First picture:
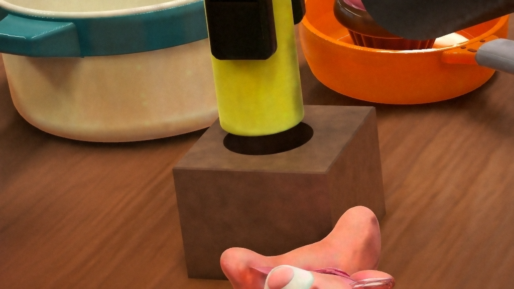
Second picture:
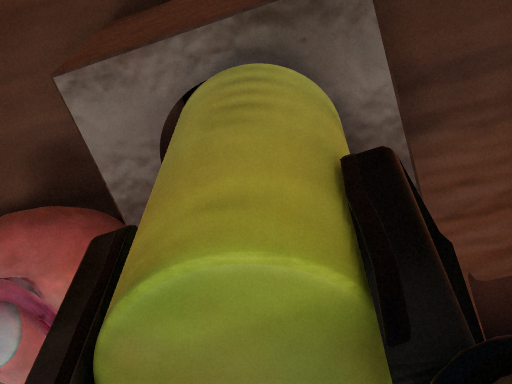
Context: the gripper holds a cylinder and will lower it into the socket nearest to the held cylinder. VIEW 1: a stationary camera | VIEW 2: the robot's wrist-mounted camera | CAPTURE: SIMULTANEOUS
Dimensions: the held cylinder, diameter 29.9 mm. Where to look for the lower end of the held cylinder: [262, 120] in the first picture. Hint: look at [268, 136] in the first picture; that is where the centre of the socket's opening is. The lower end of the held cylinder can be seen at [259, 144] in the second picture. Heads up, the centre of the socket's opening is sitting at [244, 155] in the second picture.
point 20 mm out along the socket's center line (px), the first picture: [261, 84]
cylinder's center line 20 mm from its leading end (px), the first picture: [255, 67]
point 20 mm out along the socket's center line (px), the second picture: [239, 206]
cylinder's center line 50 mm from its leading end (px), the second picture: [252, 331]
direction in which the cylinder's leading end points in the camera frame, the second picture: [0.02, -0.47, 0.88]
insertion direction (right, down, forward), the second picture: [0.02, -0.47, 0.89]
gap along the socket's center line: 4.6 mm
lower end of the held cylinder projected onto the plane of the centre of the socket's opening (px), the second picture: [259, 134]
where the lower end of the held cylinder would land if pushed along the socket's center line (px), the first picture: [263, 132]

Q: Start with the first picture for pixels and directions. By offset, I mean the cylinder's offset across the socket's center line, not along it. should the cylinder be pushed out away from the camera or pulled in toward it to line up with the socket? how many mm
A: pulled in toward the camera, 5.0 mm

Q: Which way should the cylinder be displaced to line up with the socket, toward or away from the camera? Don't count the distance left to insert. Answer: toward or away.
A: toward
